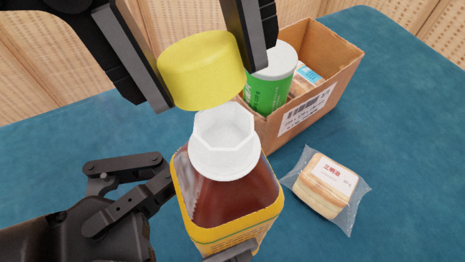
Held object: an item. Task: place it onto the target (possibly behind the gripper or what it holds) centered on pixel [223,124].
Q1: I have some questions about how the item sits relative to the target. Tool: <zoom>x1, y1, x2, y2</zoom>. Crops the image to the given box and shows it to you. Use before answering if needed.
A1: <zoom>130, 0, 330, 200</zoom>
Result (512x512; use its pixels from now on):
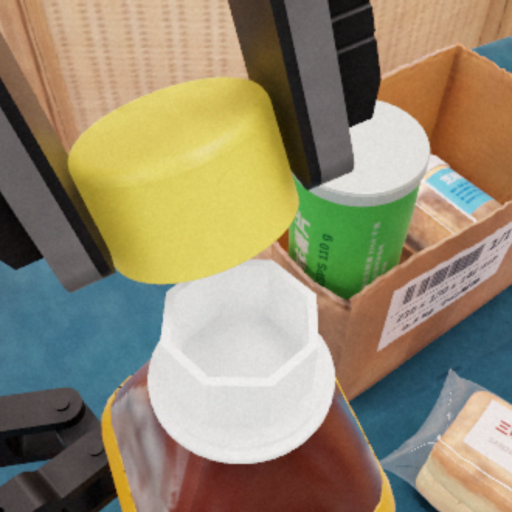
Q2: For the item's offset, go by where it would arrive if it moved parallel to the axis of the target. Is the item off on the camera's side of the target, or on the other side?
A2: the other side
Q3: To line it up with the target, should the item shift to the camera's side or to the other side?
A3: the camera's side
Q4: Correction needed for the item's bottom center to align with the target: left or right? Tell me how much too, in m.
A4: Right, 0.0048 m
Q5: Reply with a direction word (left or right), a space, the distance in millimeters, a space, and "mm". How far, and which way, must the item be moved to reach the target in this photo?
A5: right 4.8 mm
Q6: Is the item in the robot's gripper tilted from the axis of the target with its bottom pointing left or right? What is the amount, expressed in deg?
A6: Right, 15 degrees
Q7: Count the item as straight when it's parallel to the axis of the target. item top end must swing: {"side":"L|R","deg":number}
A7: {"side":"R","deg":15}
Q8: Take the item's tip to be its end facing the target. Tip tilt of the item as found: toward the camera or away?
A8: As found, the tip is tilted 17° toward the camera.
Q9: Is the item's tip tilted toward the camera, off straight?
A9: Yes.
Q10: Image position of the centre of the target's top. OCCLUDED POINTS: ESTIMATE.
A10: (240, 318)
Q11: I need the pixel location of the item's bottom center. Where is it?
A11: (203, 223)
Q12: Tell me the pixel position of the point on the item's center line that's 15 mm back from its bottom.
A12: (170, 136)
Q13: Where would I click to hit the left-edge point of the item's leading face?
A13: (112, 250)
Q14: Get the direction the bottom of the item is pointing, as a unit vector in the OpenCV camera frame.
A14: [0.27, 0.74, 0.62]
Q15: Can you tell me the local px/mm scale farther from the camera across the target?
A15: 5.3
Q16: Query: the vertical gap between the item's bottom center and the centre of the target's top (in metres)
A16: 0.0064 m
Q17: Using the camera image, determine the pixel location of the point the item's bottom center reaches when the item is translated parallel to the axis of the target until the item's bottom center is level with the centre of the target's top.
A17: (206, 250)
